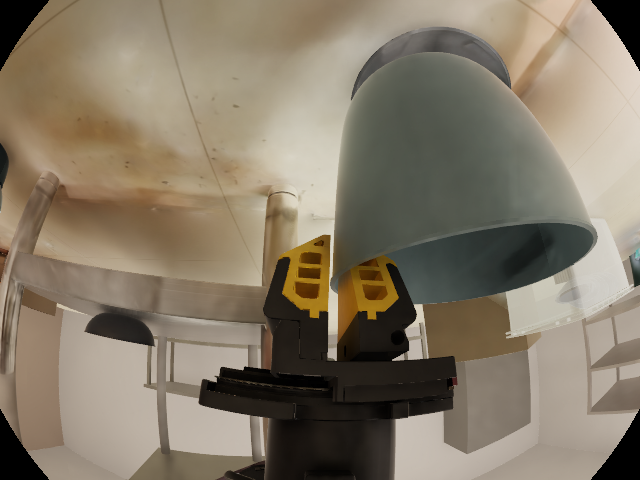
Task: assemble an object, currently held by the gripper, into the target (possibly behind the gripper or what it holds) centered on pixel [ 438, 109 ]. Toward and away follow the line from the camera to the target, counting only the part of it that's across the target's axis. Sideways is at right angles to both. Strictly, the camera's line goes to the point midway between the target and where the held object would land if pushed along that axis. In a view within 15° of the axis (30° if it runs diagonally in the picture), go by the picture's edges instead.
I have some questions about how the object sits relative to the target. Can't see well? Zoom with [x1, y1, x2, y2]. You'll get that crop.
[220, 0, 610, 390]
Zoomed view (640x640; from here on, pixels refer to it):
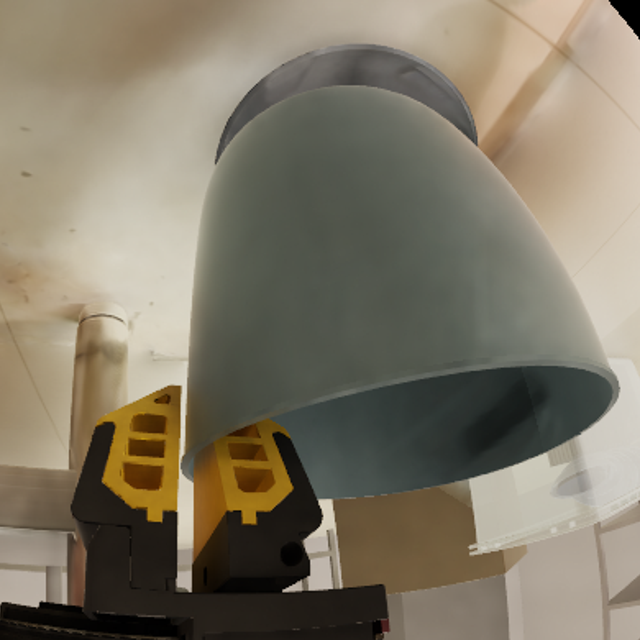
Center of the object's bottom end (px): (343, 205)
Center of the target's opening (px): (357, 179)
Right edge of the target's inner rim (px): (473, 125)
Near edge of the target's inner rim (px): (288, 67)
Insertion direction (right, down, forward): [-0.04, -0.90, 0.43]
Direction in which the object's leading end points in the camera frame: [0.03, -0.92, 0.39]
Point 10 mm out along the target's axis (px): (363, 188)
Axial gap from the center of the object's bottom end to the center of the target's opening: 26 mm
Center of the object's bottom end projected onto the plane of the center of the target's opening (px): (329, 178)
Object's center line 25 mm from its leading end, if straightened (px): (358, 235)
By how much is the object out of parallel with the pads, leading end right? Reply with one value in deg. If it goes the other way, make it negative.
-1
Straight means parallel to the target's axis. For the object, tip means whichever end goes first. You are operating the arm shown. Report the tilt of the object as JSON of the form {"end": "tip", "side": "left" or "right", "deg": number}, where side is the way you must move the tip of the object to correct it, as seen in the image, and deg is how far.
{"end": "tip", "side": "left", "deg": 5}
